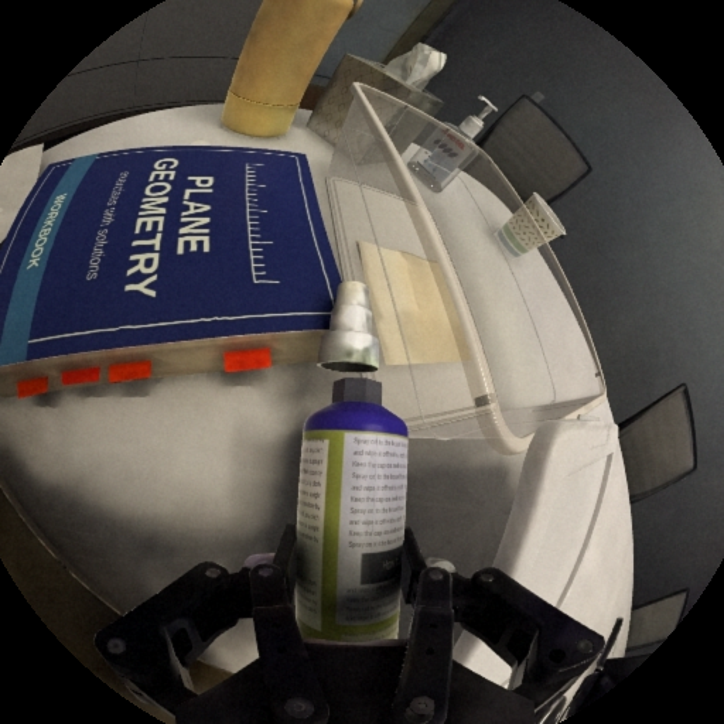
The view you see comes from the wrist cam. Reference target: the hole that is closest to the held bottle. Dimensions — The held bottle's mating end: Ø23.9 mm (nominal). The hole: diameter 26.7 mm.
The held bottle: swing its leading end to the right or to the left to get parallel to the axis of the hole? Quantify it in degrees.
right, 0.4°
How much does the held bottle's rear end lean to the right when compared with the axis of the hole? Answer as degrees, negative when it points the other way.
+0.4
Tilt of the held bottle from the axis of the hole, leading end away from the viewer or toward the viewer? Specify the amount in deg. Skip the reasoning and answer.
away, 9.9°
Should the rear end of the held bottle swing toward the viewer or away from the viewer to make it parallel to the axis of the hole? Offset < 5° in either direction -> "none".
away
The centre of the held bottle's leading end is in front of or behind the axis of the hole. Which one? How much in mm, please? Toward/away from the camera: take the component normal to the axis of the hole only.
Can't tell exactly from this view: probably between 9.0 mm in front and 8.0 mm behind. A closer look or another angle would help.
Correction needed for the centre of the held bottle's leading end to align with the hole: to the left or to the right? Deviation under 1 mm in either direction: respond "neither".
left
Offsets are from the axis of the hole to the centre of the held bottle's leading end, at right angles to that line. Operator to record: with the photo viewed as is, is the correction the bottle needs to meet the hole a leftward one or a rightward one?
Leftward
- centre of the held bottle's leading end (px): (358,385)
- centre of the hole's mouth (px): (347,367)
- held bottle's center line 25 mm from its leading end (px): (355,434)
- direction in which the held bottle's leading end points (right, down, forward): [0.05, -0.93, 0.36]
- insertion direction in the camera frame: [0.06, -0.98, 0.20]
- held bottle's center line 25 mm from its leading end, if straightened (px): (355,434)
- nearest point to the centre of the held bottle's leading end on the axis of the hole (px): (346,383)
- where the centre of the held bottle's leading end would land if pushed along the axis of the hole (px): (359,369)
